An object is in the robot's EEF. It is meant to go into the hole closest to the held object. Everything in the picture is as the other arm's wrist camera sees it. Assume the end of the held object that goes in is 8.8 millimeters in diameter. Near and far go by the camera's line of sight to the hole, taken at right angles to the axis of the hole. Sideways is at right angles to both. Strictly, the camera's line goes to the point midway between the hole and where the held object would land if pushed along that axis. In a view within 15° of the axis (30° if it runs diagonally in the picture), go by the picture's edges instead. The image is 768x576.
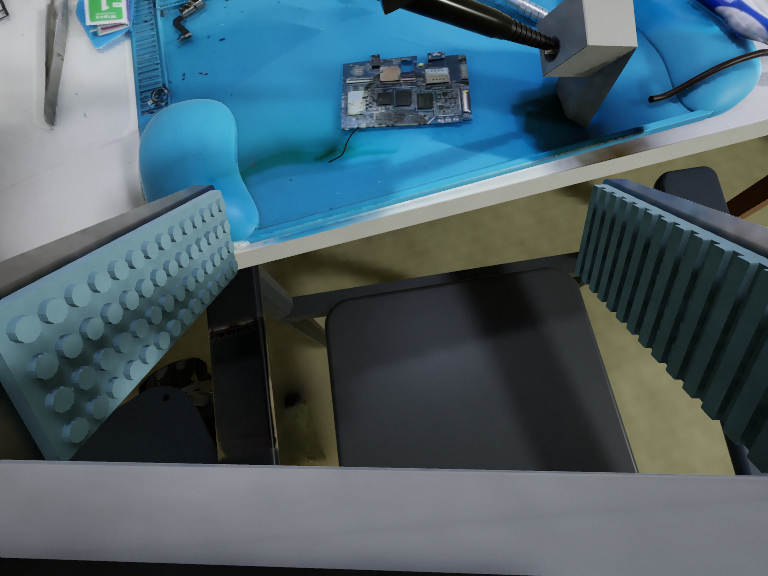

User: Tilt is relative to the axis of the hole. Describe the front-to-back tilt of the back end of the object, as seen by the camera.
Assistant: Leaning toward the camera
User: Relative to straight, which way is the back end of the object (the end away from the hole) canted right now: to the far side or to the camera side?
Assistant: Camera side
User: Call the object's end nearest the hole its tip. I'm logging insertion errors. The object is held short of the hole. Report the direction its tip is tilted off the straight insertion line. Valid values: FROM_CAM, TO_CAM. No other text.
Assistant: FROM_CAM
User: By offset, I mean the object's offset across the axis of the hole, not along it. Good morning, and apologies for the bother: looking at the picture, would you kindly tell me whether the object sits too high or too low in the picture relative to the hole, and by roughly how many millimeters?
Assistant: Too high, by 2 mm
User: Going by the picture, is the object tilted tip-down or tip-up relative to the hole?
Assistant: tip-down
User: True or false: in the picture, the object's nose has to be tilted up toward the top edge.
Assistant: True
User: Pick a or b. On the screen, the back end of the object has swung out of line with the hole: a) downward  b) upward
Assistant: b
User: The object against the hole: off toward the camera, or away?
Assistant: toward the camera
